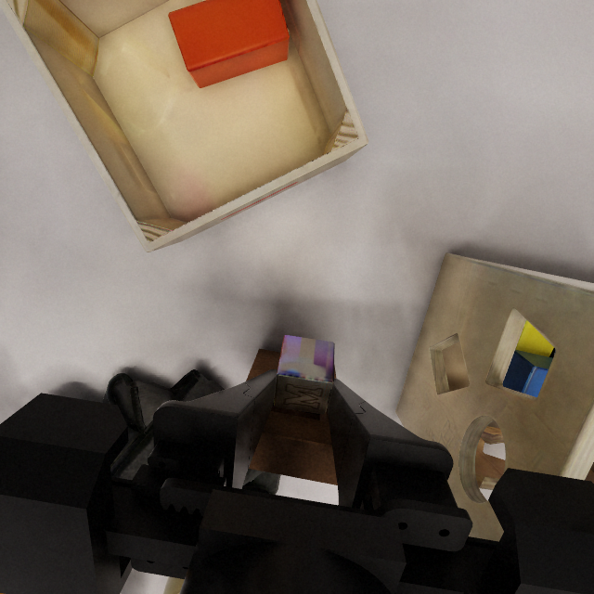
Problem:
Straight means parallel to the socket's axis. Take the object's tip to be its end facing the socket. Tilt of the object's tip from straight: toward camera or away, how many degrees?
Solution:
Away, 25°

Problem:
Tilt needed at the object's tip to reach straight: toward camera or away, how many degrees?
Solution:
Toward, 25°

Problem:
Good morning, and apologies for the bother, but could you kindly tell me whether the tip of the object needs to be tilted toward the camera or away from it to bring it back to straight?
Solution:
Toward
